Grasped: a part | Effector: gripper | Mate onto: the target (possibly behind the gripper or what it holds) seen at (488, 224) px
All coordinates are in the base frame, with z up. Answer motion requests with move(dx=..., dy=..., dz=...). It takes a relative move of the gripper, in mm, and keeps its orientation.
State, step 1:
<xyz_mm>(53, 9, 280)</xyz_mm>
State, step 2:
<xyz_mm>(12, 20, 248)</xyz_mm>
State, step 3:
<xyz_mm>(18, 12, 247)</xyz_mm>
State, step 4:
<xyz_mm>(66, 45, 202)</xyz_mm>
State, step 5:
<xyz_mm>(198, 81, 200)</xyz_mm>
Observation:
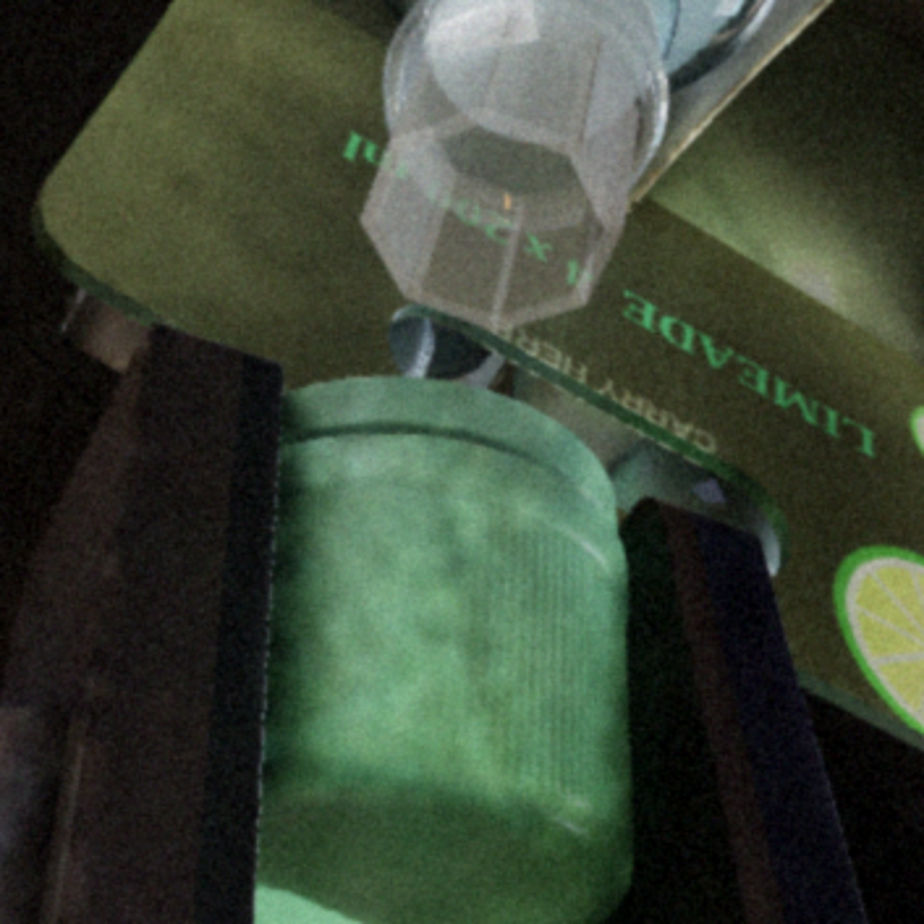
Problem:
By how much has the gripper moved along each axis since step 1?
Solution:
(145, 72, -80)
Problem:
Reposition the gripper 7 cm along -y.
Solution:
move(dx=0, dy=-70, dz=0)
